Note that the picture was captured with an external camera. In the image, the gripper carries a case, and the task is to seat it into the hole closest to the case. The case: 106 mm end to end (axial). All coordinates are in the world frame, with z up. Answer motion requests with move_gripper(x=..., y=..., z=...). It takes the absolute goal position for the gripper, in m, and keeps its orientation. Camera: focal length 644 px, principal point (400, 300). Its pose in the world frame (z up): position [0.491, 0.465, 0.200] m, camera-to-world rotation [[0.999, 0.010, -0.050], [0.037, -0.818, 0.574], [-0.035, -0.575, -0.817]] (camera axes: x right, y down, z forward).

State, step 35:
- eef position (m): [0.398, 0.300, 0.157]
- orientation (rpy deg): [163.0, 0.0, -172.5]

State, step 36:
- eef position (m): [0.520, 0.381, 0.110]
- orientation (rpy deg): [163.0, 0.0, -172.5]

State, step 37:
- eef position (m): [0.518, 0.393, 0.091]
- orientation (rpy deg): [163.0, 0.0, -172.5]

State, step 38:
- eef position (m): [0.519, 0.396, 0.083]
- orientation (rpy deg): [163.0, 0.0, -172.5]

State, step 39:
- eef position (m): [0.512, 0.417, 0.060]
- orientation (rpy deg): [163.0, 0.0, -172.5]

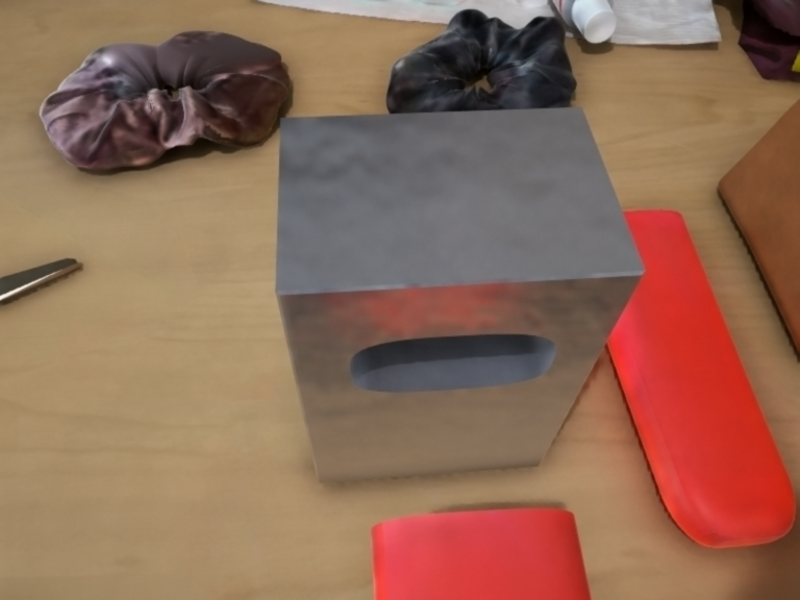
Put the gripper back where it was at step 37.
move_gripper(x=0.518, y=0.393, z=0.091)
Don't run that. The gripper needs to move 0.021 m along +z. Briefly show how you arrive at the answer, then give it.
Now at [0.512, 0.417, 0.060]
Move by [0.000, 0.000, 0.021]
x: 0.512 + 0.000 = 0.512
y: 0.417 + 0.000 = 0.417
z: 0.060 + 0.021 = 0.081
Answer: move_gripper(x=0.512, y=0.417, z=0.081)
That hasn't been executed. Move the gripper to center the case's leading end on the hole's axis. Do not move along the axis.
move_gripper(x=0.512, y=0.417, z=0.070)
